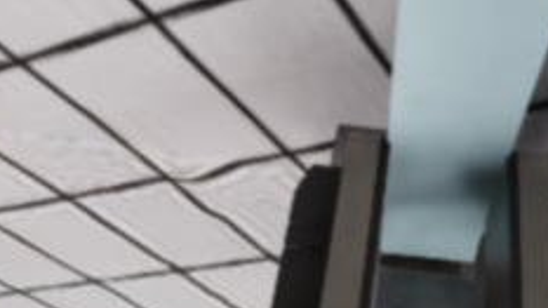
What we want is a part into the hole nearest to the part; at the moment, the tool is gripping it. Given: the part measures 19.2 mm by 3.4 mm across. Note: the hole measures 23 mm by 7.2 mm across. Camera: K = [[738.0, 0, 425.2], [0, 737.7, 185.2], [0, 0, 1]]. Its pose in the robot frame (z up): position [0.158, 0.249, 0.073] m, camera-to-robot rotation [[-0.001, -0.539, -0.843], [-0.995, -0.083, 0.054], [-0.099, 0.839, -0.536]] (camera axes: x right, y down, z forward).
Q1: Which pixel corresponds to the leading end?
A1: (426, 249)
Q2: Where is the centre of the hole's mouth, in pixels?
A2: (409, 253)
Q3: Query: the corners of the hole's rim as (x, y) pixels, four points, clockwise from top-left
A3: (355, 231), (466, 245), (464, 276), (350, 262)
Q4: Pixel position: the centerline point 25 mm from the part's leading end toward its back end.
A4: (439, 189)
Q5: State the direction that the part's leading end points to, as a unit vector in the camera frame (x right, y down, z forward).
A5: [-0.09, 0.49, 0.87]
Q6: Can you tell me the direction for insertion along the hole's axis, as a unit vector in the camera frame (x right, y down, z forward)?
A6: [-0.07, 0.53, 0.84]
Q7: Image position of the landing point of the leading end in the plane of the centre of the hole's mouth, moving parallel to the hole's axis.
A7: (425, 254)
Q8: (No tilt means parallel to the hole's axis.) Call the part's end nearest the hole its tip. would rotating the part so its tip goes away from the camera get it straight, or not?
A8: no
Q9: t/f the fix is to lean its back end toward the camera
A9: false
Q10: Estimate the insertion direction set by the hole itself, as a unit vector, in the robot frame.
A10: [-1.00, 0.08, 0.00]
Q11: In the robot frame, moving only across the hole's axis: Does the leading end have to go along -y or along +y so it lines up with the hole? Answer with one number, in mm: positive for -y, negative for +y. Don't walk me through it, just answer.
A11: -3.4
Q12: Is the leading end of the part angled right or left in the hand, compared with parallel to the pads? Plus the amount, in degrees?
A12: 0 degrees
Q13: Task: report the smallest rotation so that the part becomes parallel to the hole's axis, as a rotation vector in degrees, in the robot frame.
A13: [0, 2, 1]
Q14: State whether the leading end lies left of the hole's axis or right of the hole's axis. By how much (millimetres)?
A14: 3.4 mm right
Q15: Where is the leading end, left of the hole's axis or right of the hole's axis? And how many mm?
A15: 3.4 mm right
